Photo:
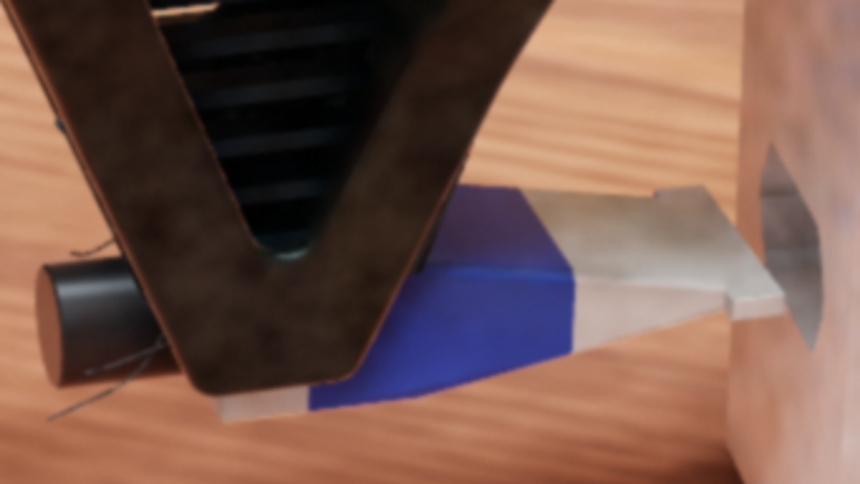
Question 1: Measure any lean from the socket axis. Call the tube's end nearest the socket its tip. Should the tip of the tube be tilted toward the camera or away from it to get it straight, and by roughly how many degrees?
Toward the camera, 6°
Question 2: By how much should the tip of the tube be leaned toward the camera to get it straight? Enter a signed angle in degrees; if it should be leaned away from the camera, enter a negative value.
6°
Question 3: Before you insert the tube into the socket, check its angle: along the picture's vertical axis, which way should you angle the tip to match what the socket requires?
Down
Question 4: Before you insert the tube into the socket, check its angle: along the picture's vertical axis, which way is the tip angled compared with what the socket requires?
Up
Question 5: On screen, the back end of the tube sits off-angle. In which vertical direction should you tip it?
Up
